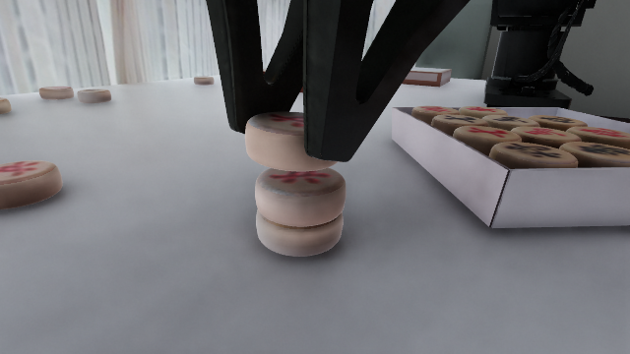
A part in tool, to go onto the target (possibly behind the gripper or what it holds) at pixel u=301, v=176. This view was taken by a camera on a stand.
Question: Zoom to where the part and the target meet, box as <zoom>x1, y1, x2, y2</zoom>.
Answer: <zoom>210, 70, 370, 230</zoom>
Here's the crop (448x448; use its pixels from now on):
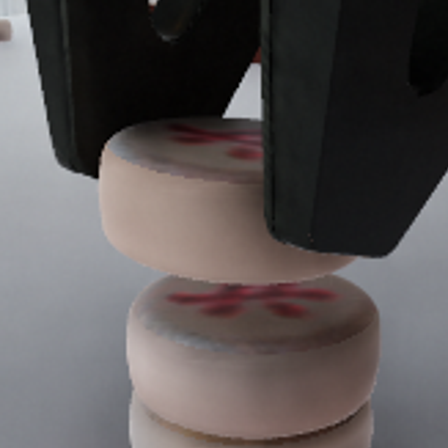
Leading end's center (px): (236, 241)
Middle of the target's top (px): (255, 297)
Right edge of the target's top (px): (378, 298)
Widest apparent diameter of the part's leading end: 263 px
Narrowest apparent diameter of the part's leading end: 88 px
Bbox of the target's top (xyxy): [131, 256, 378, 349]
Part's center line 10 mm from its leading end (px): (241, 142)
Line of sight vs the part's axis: 71 deg
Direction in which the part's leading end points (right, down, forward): [-0.07, 0.92, 0.38]
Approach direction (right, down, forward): [-0.03, 0.93, 0.37]
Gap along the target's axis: 6.7 mm
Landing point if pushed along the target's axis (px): (236, 303)
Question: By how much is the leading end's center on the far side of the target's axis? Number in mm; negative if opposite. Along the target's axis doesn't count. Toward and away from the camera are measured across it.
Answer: -1.7
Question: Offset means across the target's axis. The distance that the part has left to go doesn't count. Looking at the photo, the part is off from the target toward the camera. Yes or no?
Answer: Yes
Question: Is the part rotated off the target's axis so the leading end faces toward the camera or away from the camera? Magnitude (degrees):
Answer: Away, 1 deg
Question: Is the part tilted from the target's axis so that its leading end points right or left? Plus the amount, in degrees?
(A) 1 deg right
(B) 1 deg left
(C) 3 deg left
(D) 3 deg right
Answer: C
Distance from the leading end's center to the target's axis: 2.6 mm
